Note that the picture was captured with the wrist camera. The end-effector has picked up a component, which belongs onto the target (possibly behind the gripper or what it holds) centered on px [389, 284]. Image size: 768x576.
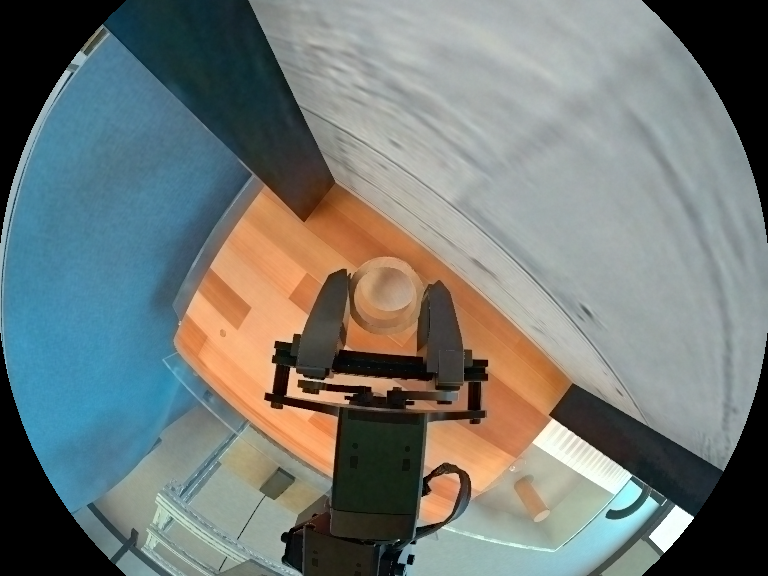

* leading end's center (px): (384, 292)
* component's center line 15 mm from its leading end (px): (385, 298)
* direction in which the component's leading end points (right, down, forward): [-0.02, -0.18, 0.98]
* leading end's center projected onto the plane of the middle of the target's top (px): (384, 290)
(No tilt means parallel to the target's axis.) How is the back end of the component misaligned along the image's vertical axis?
Tilted down
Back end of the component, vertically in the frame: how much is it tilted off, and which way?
8°, down
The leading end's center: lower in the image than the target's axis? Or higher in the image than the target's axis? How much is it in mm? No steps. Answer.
lower, 3.9 mm
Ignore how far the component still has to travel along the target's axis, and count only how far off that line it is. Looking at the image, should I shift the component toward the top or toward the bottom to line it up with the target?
Shift it toward the top of the image.
